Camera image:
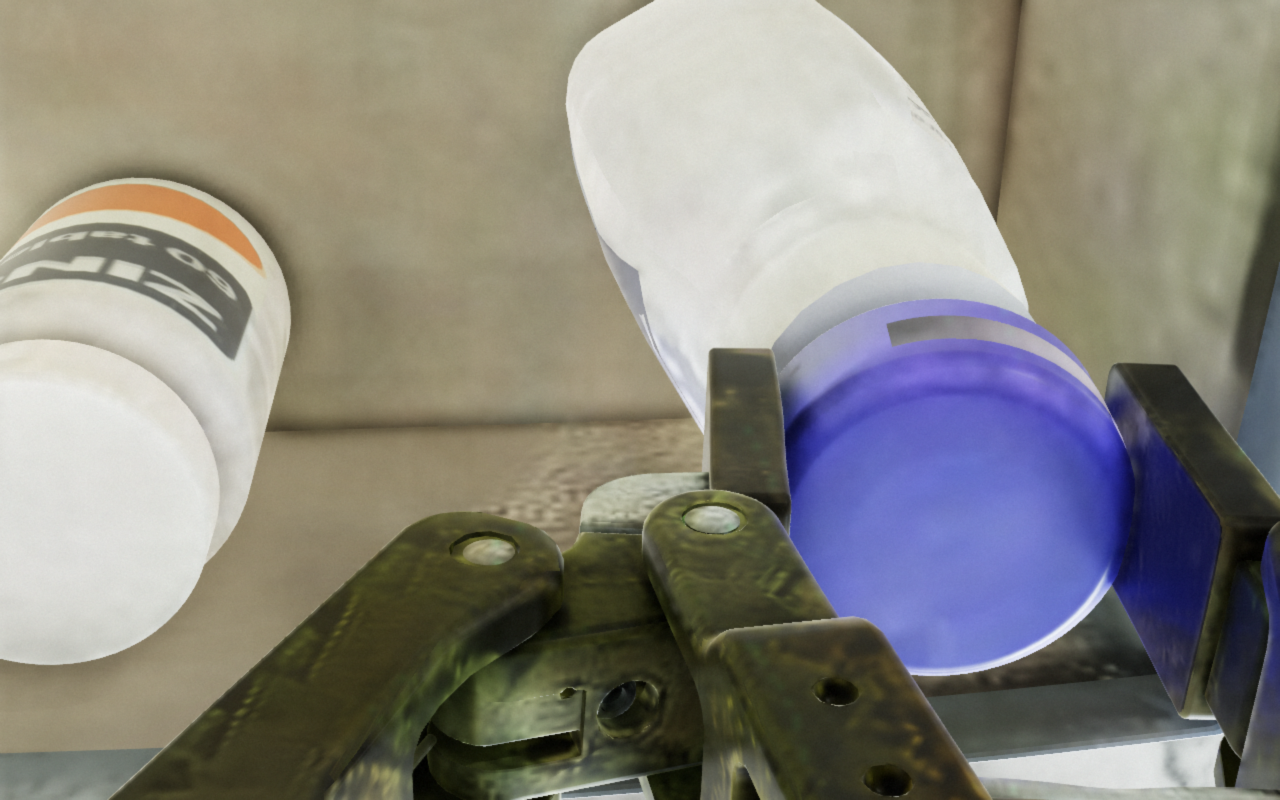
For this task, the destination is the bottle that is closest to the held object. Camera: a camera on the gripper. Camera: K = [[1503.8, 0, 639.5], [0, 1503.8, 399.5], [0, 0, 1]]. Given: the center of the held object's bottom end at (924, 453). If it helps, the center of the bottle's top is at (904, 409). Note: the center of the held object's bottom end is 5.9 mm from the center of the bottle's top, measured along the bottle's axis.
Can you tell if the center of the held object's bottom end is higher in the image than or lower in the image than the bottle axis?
Lower

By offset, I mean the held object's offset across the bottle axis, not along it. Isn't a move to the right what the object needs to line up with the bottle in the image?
No

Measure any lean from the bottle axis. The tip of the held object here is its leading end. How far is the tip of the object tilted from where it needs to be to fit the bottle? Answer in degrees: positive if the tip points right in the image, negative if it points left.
+9°

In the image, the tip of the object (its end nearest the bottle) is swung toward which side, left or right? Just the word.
right

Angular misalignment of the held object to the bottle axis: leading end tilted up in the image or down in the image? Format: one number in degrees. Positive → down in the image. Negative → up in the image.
-4
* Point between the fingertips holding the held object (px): (929, 429)
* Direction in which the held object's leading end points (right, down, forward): [0.04, -0.45, 0.89]
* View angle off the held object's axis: 30 deg
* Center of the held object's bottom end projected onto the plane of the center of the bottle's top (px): (910, 432)
